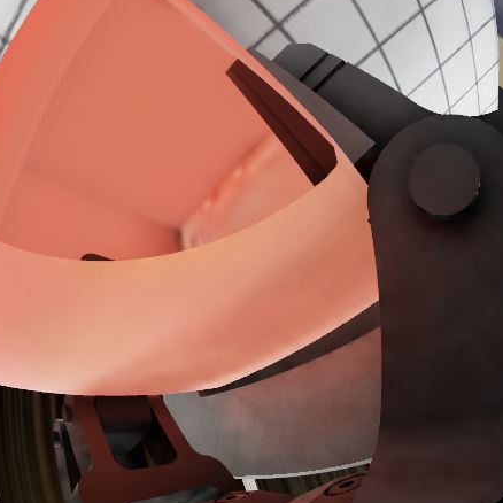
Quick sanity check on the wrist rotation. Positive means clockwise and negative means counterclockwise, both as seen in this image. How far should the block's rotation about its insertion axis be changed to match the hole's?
3.9°

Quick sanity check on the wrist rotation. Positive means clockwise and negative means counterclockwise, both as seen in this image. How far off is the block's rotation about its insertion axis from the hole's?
-3.9°

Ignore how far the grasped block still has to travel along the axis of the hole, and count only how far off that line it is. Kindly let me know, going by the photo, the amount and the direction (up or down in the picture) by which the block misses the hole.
Up, 8.9 mm

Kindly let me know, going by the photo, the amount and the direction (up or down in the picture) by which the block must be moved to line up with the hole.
Down, 8.9 mm

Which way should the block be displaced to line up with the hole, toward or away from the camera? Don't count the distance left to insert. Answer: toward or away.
away

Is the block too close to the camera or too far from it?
Too close

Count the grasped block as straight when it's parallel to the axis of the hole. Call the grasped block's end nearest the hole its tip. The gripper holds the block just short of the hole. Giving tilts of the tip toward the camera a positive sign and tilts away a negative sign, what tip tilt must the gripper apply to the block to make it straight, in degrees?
+1.7°

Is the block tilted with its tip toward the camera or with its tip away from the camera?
It's tilted 1.7° with its tip away from the camera.

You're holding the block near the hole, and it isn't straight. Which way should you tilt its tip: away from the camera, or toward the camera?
toward
